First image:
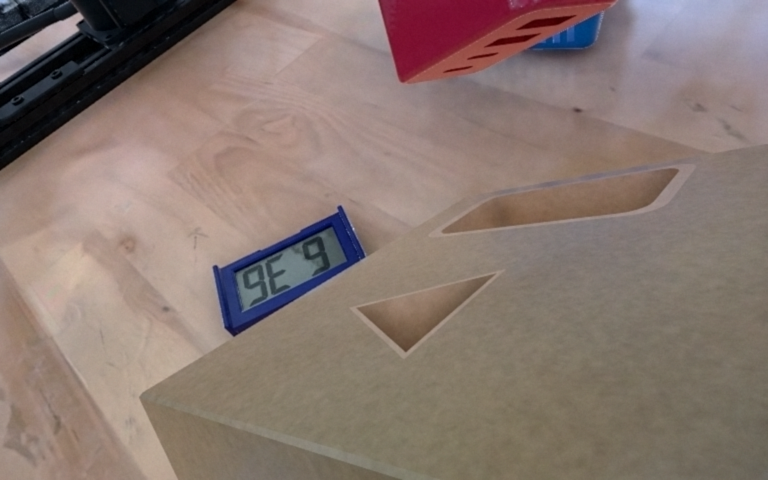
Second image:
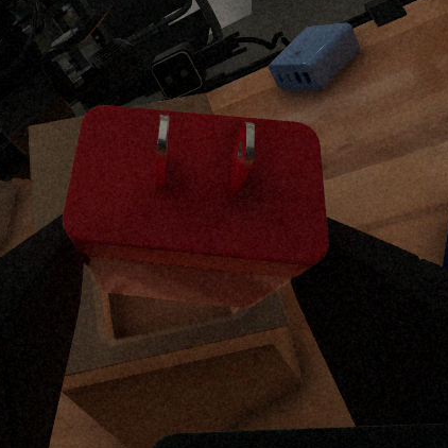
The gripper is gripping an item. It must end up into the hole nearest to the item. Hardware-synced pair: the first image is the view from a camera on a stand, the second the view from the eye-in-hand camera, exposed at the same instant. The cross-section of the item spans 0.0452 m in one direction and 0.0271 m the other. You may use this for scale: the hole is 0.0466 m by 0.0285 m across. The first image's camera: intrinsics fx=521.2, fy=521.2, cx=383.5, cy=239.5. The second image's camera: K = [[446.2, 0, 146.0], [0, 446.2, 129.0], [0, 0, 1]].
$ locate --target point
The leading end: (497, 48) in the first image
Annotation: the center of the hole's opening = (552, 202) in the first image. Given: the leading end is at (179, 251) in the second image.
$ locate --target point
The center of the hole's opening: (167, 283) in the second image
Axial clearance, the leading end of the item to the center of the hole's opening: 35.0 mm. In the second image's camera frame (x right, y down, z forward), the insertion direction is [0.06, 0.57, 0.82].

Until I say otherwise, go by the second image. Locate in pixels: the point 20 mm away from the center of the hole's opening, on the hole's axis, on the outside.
(165, 265)

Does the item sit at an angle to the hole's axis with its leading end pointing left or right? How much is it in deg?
Left, 3°

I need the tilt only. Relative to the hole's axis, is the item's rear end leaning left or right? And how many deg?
Right, 3°

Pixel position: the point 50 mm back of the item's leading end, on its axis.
(193, 187)

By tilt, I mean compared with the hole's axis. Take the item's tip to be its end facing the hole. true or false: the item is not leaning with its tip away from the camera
false

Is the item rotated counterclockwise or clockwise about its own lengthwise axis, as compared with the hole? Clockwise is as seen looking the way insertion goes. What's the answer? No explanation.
Clockwise

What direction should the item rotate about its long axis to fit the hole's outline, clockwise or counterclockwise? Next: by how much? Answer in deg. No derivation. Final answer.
Counterclockwise, 17°

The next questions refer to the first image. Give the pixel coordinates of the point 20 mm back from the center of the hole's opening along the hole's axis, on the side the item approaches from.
(528, 113)

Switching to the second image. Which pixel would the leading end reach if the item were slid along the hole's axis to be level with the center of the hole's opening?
(179, 286)

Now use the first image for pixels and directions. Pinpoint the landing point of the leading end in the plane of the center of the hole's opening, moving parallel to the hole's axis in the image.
(538, 202)

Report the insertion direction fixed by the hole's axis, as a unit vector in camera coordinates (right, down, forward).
[0.31, 0.93, 0.21]

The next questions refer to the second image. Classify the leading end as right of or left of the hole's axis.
Right

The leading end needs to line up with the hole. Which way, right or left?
Left

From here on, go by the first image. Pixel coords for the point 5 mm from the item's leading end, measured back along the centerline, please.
(491, 25)
